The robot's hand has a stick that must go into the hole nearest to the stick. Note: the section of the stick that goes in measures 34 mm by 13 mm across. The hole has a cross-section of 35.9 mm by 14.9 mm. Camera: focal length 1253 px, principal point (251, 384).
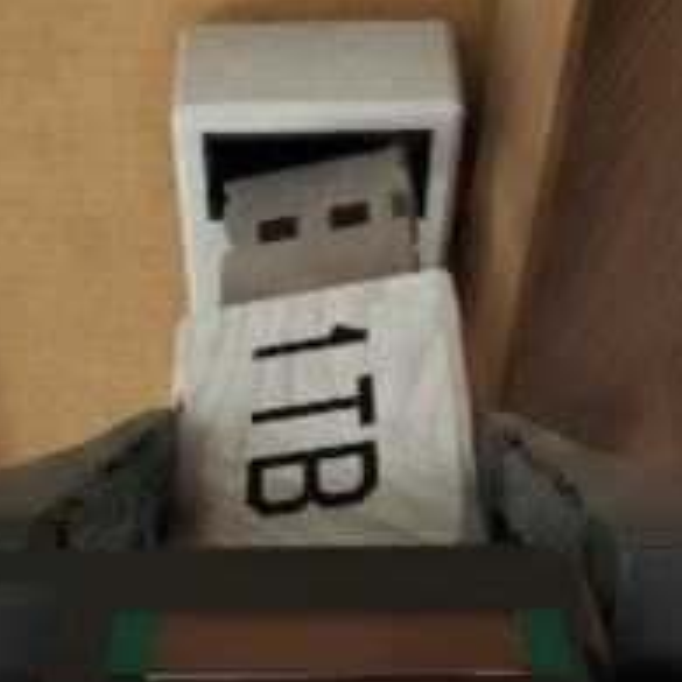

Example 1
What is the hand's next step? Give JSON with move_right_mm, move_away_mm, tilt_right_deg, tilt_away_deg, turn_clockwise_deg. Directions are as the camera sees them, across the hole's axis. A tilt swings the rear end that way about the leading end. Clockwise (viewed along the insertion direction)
{"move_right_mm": -0.6, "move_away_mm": -0.1, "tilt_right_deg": 0, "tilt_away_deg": 0, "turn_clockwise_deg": 14}
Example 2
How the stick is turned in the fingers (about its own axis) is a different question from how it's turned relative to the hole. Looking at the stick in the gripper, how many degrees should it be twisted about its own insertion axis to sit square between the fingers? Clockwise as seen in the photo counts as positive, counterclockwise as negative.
12°
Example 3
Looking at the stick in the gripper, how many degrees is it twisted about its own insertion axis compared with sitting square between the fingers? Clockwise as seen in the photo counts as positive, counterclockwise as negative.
-12°
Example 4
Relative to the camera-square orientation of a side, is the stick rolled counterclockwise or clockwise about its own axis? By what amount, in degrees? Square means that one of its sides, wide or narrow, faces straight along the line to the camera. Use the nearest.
12 degrees counterclockwise
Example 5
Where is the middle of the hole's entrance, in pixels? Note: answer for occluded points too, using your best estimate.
(316, 177)
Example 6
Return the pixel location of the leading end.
(320, 184)
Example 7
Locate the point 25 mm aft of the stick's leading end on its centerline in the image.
(322, 275)
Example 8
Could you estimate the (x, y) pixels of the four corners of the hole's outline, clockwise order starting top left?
(212, 140), (422, 138), (415, 212), (217, 214)
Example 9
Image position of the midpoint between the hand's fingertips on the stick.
(326, 447)
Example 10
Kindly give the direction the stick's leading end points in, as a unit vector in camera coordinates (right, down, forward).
[0.02, -0.75, 0.66]
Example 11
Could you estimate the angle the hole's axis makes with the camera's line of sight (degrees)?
39
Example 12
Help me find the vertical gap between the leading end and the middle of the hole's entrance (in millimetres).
2.2
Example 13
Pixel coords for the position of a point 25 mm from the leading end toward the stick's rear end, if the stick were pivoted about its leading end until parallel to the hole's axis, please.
(322, 276)
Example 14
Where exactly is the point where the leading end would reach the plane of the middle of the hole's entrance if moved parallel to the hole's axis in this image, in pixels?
(319, 177)
